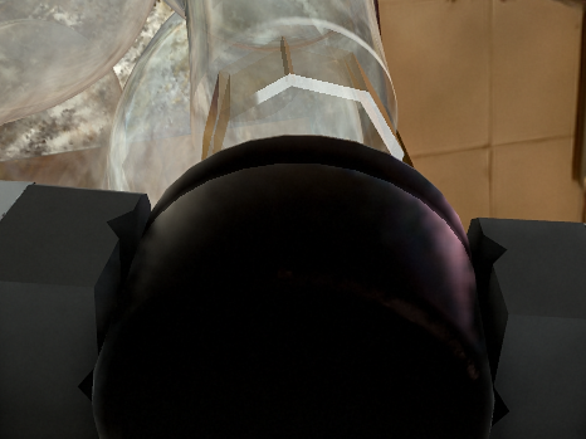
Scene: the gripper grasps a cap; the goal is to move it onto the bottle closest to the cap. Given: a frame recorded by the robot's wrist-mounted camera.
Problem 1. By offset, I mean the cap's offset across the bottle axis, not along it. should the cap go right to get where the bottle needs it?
yes
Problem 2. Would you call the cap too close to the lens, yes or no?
Yes
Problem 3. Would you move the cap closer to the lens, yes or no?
No
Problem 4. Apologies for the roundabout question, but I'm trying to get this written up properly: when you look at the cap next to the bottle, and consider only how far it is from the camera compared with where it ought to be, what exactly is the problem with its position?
It's too close to the camera
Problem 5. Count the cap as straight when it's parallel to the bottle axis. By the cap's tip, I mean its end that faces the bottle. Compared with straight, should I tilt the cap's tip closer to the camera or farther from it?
Farther from the camera.
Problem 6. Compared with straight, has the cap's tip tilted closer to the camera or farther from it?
Closer to the camera.
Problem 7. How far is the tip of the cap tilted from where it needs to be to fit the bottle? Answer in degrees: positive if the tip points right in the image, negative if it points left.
+9°
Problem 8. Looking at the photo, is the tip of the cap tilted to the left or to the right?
To the right.
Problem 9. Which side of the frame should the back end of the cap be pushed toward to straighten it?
Right
